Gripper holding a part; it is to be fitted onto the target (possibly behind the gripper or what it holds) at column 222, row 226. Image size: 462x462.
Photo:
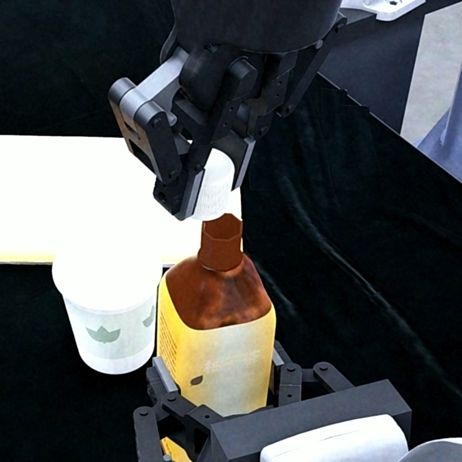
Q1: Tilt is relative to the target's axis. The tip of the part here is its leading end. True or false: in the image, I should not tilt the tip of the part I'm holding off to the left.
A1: True
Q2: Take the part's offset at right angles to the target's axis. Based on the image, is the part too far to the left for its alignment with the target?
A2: Yes
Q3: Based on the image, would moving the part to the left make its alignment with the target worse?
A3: Yes
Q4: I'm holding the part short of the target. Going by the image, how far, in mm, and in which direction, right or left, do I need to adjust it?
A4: 12 mm, right
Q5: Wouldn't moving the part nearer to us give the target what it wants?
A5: No
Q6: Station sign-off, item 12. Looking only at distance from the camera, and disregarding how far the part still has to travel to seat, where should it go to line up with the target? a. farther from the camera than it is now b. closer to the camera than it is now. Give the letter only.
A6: a
